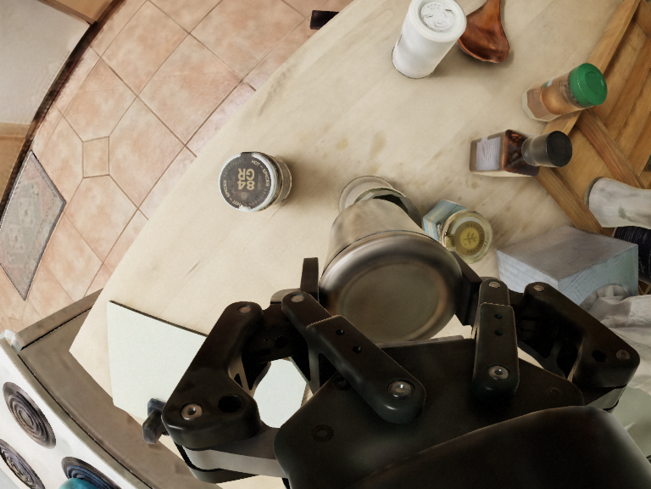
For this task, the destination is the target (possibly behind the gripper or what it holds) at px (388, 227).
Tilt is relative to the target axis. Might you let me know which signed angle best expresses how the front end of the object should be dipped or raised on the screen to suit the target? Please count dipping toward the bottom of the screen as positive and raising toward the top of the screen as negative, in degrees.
+18°
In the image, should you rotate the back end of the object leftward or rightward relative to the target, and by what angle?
Leftward, 5°
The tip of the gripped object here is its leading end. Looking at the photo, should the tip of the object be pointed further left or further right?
It should be pointed further right.
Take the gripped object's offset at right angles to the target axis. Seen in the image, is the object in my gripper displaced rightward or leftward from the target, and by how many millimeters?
Leftward, 10.8 mm
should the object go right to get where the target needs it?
yes
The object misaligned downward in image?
Yes
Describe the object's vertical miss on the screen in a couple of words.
Too far down
